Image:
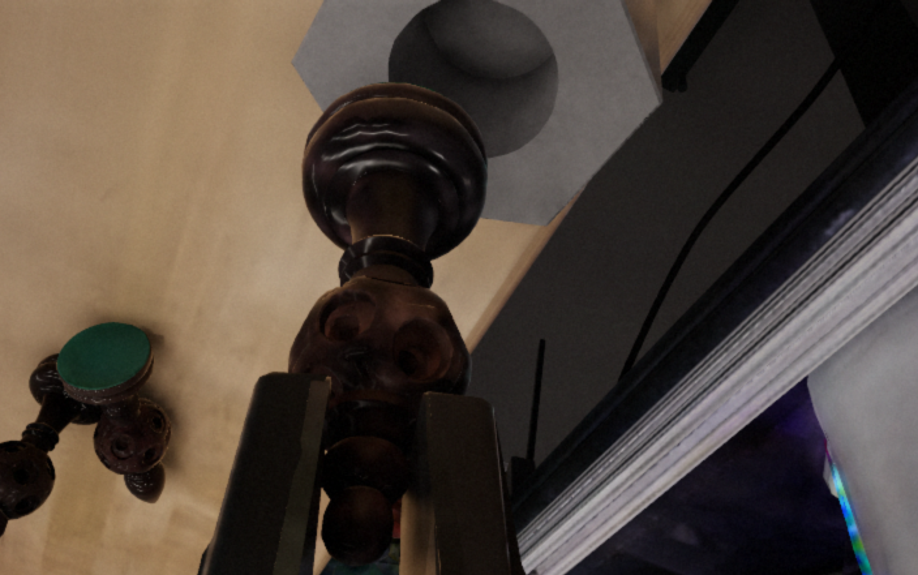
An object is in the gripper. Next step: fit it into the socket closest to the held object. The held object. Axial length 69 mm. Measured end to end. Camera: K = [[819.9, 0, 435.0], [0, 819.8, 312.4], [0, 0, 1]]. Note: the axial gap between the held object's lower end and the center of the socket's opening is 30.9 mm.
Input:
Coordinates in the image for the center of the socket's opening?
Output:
(471, 83)
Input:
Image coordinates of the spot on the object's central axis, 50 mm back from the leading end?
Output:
(372, 405)
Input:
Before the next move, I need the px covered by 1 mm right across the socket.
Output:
5.4
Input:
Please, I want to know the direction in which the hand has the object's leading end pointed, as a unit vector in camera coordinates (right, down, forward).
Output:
[0.02, -0.68, 0.73]
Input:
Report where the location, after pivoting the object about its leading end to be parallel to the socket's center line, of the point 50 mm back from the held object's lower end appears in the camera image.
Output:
(304, 391)
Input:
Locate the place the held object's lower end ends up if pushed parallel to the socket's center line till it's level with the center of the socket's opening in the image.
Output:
(431, 75)
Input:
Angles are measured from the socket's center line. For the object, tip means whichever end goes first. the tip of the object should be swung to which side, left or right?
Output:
right
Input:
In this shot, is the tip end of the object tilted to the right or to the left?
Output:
It's tilted to the left.
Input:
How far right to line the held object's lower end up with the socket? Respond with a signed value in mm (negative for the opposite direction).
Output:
7.4
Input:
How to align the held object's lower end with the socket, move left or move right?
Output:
right
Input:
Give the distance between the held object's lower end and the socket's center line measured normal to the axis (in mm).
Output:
7.6 mm
